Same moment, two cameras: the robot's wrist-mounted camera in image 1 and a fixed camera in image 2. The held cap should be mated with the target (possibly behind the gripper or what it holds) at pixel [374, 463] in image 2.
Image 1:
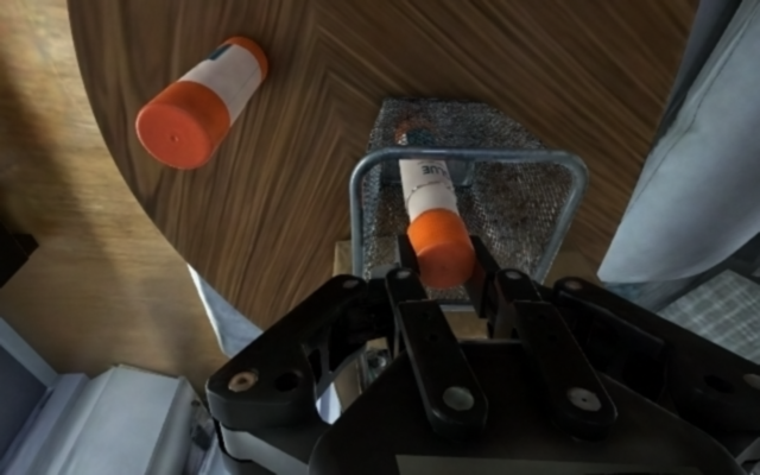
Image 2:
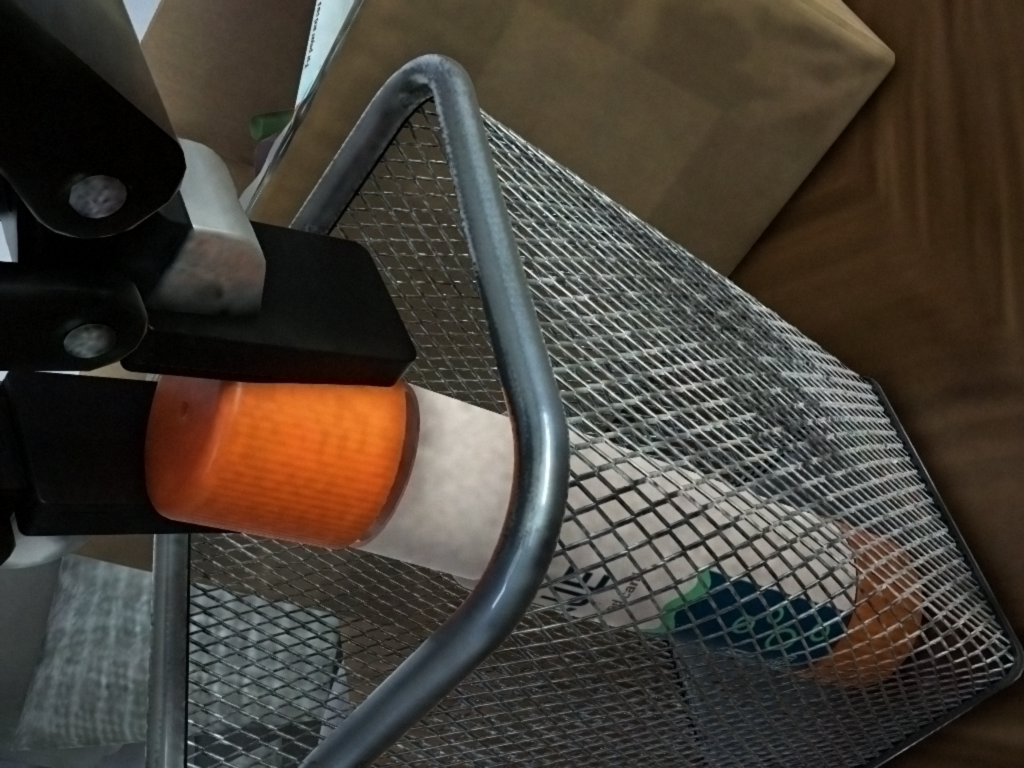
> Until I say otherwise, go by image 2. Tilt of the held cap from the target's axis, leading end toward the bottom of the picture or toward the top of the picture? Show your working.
Leading end at [353, 448]
20 mm back along its center line: [215, 417]
If it were straight, that would be at [214, 406]
The difference has a component of 9.5 px toward the bottom of the picture
At about 7.85 px/mm, that's 9.5 / 7.85 = 1.2 mm
Its back end leans asin(1.2 / 20) = 3° that way, so its leading end points toward the top of the picture
Answer: Up
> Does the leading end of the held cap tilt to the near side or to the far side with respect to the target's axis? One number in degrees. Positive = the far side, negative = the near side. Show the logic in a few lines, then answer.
If it were straight, the held cap would be seen about 67° from end-on
It's seen about 63° from end-on
Its back end leans 67 - 63 = 4° to the near side, so its leading end points to the far side
Answer: 4
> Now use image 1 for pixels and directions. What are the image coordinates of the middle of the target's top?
[436, 227]
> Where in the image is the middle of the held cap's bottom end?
[436, 233]
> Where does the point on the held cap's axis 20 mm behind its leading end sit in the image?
[443, 260]
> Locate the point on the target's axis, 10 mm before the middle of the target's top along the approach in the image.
[439, 241]
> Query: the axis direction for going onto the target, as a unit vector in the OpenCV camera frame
[-0.03, -0.66, 0.75]
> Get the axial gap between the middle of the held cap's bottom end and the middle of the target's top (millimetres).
3.8 mm
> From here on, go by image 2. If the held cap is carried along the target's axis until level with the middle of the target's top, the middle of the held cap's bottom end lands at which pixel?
[377, 455]
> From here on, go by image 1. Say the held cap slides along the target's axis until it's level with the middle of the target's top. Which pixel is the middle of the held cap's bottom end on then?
[434, 228]
